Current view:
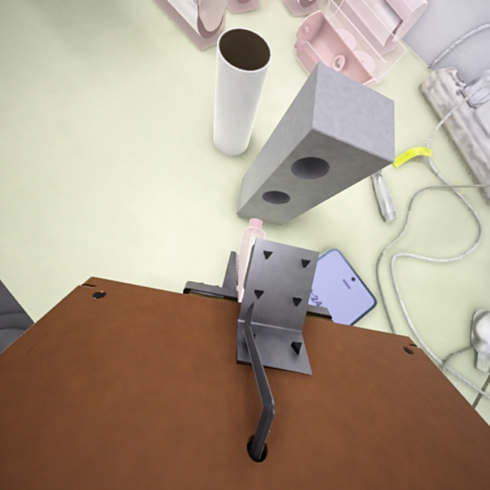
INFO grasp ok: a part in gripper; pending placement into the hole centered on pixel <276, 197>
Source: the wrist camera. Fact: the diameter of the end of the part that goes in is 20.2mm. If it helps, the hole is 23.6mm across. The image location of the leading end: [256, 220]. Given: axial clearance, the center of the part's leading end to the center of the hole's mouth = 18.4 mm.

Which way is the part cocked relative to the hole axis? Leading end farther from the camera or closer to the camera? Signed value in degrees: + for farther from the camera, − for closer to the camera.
-1

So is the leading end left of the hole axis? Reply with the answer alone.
Yes

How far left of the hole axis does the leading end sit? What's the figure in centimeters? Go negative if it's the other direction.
+1.38

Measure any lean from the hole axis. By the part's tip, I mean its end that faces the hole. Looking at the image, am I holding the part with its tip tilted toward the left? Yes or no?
No

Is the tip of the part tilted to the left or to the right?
The tip is tilted to the right.

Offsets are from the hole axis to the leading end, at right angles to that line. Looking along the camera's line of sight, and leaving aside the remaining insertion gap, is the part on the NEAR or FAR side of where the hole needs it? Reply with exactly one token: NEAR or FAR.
FAR

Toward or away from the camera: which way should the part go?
Toward the camera
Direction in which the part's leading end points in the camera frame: [0.19, -0.96, 0.21]
